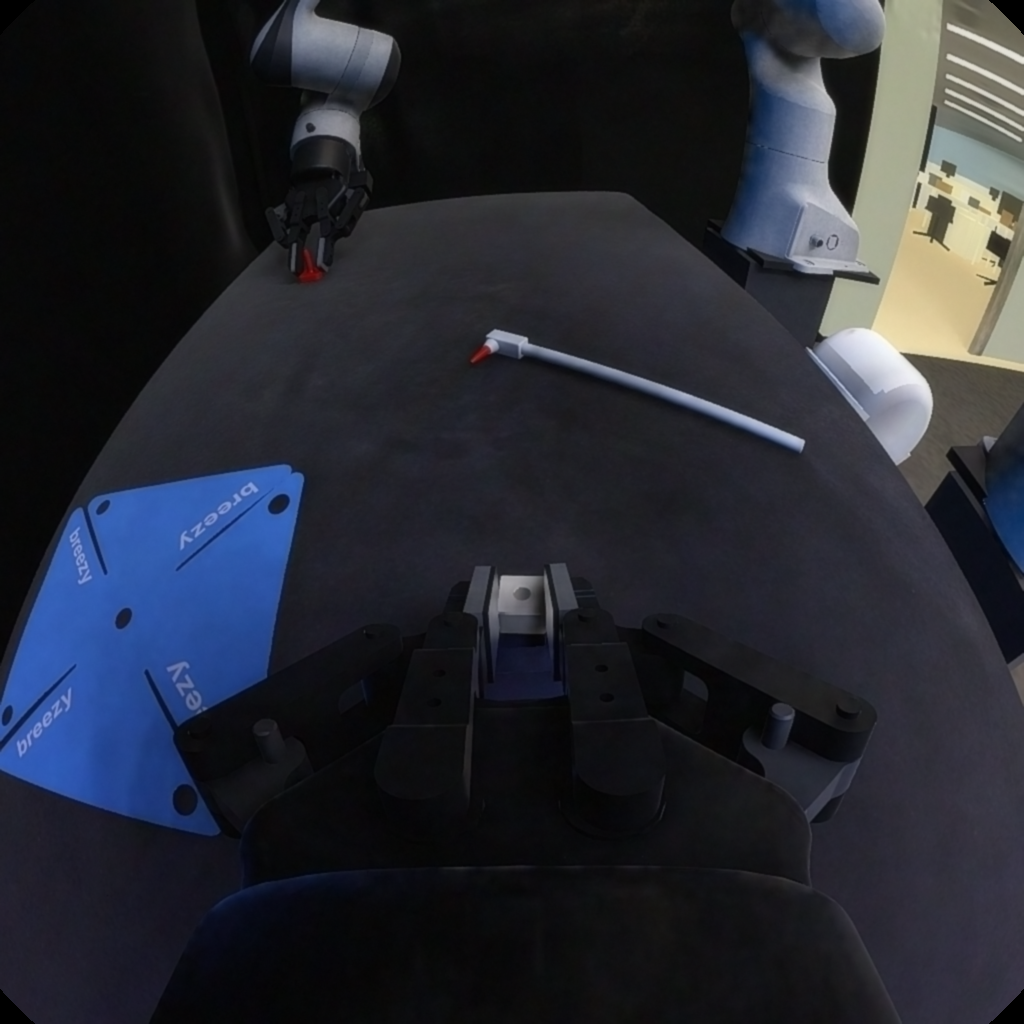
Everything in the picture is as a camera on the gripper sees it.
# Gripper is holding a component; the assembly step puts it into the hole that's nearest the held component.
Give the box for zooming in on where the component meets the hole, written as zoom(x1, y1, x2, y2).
zoom(470, 560, 570, 660)
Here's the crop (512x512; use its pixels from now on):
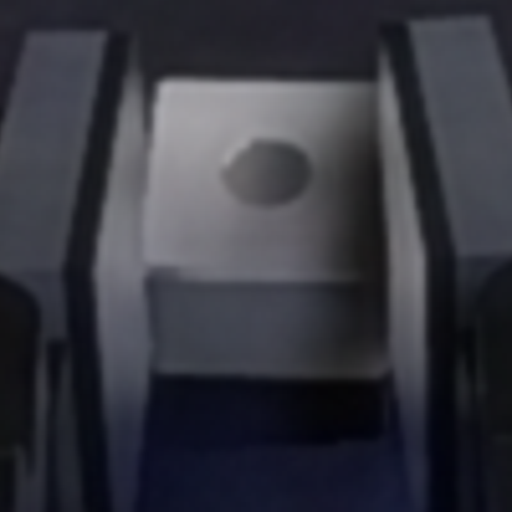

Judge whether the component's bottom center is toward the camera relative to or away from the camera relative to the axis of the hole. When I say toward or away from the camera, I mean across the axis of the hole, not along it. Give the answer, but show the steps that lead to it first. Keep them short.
Bottom at [274, 280], hole at [255, 332]
Gap along the axis ≈ 2.4 mm
Pushed straight in, it lands at [275, 297]
Its miss has a component of 34.1 px away from the camera
Scale that way ≈ 12.8 px/mm
Offset = 34.1 / 12.8 = 2.7 mm
So: away

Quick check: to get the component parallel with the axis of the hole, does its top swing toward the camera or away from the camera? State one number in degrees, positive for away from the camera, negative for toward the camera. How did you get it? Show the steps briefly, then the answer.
If it were straight, the component would be seen about 28° from end-on
It's seen about 36° from end-on
Its top leans 36 - 28 = 8° away from the camera, so its bottom points toward the camera
So: -8

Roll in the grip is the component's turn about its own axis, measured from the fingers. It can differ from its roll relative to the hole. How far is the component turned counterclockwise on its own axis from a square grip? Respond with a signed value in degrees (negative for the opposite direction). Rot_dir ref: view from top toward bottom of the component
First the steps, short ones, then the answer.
Across its bottom, its midline runs from [153, 278] to [395, 282]
Square in the fingers, that would run from [153, 285] to [395, 275]
So it's rolled about 4° clockwise
So: -4

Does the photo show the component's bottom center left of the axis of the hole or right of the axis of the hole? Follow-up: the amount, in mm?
right, 1.5 mm

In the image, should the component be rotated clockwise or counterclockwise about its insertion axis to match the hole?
counterclockwise

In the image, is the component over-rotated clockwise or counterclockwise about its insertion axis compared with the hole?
clockwise
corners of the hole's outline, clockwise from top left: [126, 229], [373, 215], [391, 439], [131, 453]
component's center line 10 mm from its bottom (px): [268, 191]
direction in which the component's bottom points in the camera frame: [0.06, 0.75, 0.66]
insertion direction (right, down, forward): [0.05, 0.65, 0.76]
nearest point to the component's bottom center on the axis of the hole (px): [254, 316]
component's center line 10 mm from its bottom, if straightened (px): [270, 208]
